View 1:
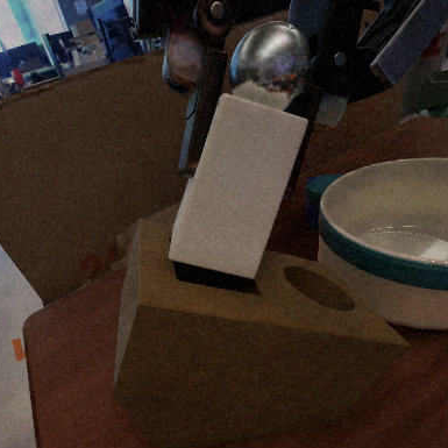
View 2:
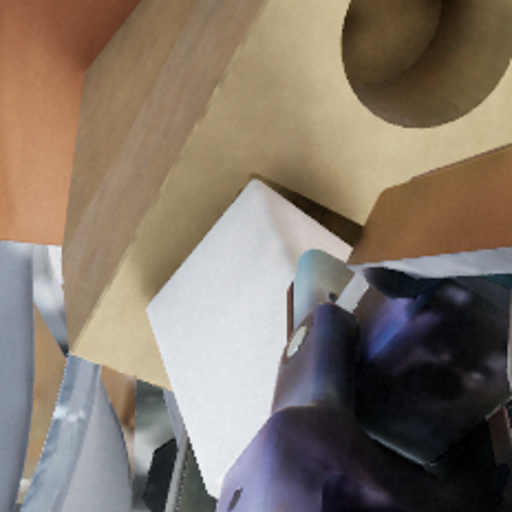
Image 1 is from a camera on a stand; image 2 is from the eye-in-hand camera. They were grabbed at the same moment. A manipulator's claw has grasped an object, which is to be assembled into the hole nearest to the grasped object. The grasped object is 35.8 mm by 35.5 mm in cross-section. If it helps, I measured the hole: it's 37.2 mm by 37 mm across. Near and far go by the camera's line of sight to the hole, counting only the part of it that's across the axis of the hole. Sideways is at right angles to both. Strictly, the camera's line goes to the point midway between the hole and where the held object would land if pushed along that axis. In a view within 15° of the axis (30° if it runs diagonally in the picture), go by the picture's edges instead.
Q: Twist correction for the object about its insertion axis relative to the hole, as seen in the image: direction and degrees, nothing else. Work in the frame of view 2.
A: counterclockwise 9.2°
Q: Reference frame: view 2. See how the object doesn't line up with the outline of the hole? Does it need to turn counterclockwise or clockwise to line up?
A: counterclockwise
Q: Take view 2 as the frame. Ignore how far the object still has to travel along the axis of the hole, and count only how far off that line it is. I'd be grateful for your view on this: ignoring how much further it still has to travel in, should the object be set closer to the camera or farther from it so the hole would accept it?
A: farther
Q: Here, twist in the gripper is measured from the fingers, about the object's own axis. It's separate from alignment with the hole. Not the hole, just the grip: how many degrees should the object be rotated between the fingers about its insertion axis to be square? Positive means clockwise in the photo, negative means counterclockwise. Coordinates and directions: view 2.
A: -7.8°
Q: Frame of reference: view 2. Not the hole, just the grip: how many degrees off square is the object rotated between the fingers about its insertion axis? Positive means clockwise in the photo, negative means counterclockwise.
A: 7.8°
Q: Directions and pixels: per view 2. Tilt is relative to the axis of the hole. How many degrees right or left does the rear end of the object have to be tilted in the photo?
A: 3.5° right.
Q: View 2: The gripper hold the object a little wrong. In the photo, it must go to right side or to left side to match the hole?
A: Right side
